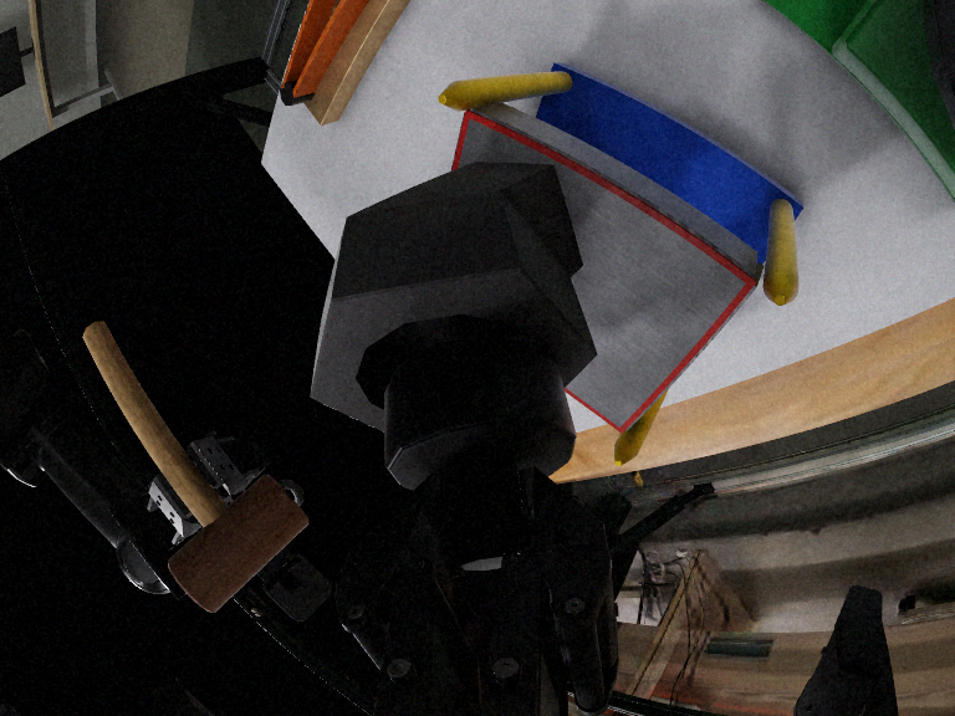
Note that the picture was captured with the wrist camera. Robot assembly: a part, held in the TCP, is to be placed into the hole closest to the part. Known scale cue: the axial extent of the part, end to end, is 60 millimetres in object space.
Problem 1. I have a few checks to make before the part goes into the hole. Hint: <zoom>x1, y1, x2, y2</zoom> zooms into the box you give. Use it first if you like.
<zoom>110, 120, 580, 590</zoom>
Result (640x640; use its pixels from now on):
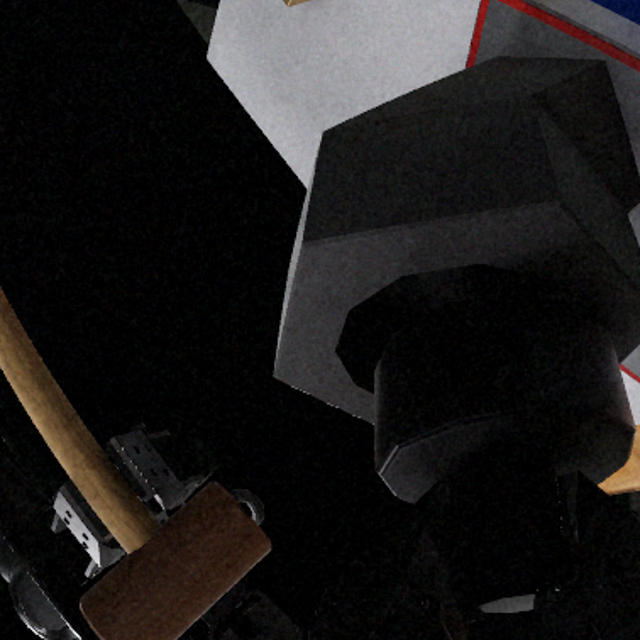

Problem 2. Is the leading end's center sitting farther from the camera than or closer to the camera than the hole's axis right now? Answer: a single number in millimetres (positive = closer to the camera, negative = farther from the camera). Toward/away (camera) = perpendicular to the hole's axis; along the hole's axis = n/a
-4

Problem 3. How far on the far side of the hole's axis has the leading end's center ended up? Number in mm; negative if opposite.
4

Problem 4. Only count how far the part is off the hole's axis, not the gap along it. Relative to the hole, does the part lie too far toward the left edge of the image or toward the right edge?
It lies too far toward the right edge.

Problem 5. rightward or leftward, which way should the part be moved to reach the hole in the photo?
leftward

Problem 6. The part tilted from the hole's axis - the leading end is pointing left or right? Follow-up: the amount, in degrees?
Left, 1°
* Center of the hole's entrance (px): [463, 351]
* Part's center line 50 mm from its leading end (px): [521, 558]
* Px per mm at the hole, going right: 4.0
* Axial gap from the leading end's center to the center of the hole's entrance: 2 mm
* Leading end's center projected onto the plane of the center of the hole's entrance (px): [493, 356]
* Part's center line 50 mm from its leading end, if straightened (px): [518, 558]
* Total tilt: 1°
